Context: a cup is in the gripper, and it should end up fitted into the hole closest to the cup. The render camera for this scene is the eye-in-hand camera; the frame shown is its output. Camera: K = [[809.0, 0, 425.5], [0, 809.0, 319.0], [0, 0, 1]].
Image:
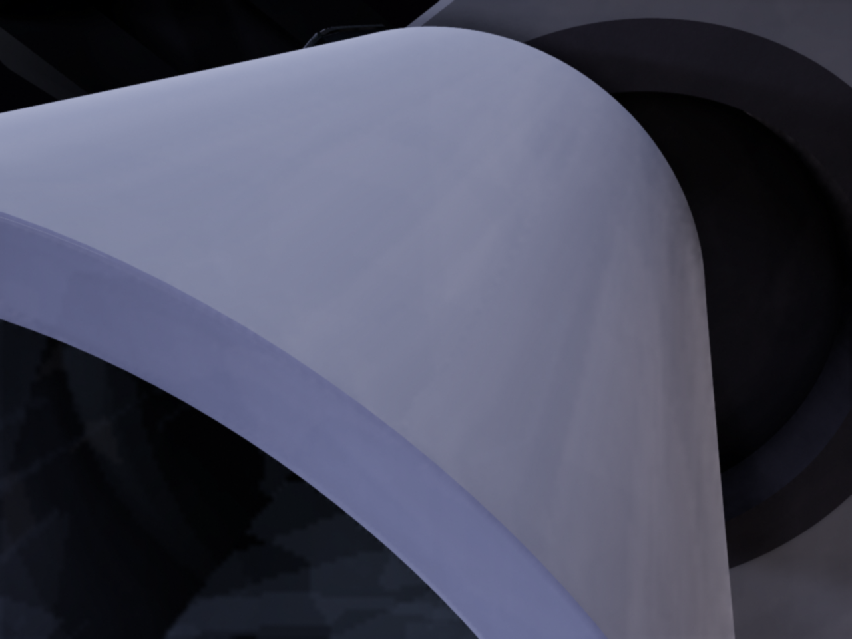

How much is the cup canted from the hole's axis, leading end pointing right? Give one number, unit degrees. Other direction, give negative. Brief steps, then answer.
Leading end at (435, 296)
50 mm back along its center line: (312, 463)
If it were straight, that would be at (409, 459)
The difference has a component of 99.2 px left
At about 9.08 px/mm, that's 99.2 / 9.08 = 10.9 mm
Its rear end leans asin(10.9 / 50) = 13° that way, so its leading end points right
Answer: 13

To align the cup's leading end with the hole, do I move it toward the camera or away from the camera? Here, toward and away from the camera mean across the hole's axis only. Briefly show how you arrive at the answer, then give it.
Leading end at (435, 296), hole at (620, 343)
Gap along the axis ≈ 10.7 mm
Pushed straight in, it lands at (438, 275)
Its miss has a component of 94.5 px toward the camera
Scale that way ≈ 5.25 px/mm
Offset = 94.5 / 5.25 = 18.0 mm
Answer: Away

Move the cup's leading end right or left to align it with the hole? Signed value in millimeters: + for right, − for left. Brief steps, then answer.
Leading end at (435, 296), hole at (620, 343)
Gap along the axis ≈ 10.7 mm
Pushed straight in, it lands at (438, 275)
Its miss has a component of 169.4 px left
Scale that way ≈ 5.69 px/mm
Offset = 169.4 / 5.69 = 29.8 mm
Answer: 29.8

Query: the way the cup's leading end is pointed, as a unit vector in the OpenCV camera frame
[0.28, -0.39, 0.88]

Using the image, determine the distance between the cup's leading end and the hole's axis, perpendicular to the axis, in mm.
34.8 mm
